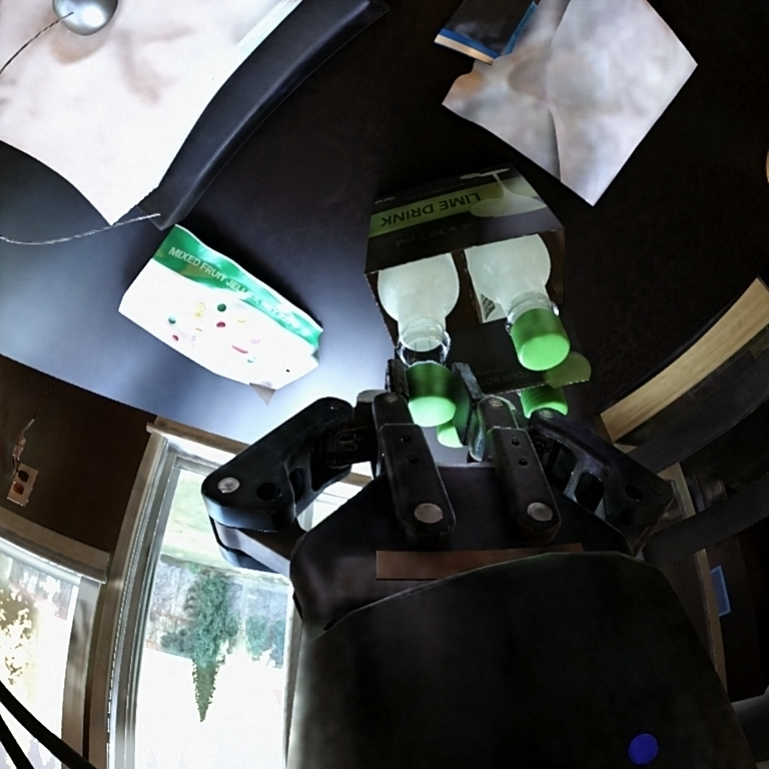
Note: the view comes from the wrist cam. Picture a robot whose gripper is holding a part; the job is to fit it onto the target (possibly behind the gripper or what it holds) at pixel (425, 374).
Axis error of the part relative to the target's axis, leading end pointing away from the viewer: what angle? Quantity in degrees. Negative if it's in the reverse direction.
-1
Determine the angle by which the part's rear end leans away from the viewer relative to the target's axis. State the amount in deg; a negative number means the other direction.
1
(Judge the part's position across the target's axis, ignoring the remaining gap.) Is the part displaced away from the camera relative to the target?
No
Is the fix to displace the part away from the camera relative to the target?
Yes
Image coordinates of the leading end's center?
(426, 380)
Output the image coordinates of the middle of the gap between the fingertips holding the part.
(425, 380)
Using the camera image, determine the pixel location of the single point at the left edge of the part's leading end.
(398, 382)
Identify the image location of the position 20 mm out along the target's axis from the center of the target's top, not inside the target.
(428, 409)
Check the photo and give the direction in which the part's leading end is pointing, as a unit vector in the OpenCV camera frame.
[0.01, -0.79, 0.62]
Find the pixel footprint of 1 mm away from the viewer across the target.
1.4
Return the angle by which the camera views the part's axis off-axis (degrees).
52°
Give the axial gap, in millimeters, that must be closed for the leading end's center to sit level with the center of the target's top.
5.4 mm
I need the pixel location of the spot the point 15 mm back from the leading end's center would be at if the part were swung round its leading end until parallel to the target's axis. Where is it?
(428, 406)
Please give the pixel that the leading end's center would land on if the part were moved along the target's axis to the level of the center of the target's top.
(425, 371)
